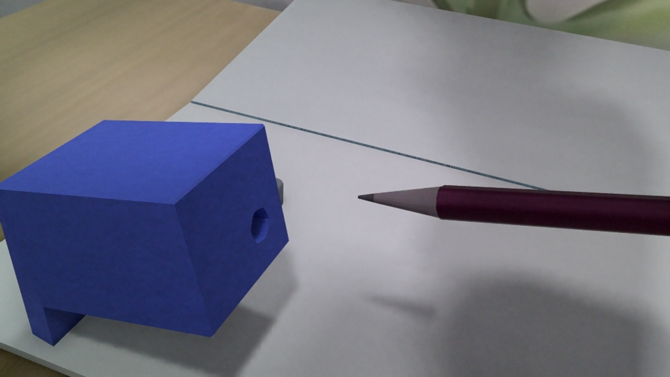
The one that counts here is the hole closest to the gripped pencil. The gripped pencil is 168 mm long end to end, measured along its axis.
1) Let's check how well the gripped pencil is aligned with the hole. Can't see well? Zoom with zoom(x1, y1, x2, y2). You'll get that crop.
zoom(200, 60, 490, 350)
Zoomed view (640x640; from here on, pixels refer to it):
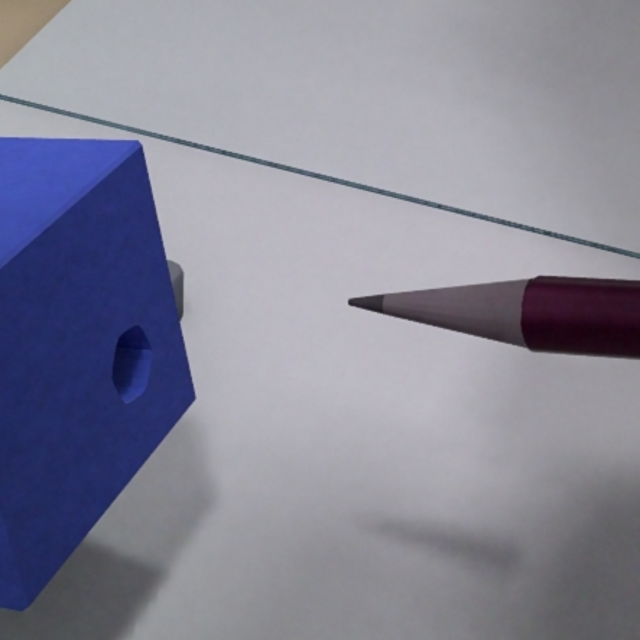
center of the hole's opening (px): (132, 364)
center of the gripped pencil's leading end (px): (349, 301)
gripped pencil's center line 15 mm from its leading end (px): (476, 309)
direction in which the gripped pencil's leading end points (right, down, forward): [-0.91, -0.05, 0.41]
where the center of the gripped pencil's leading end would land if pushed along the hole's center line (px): (147, 287)
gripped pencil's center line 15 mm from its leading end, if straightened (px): (477, 310)

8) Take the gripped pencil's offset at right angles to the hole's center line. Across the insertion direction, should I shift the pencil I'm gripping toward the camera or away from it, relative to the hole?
I should shift it toward the camera.

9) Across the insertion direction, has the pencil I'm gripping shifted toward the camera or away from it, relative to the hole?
It has shifted away from the camera.
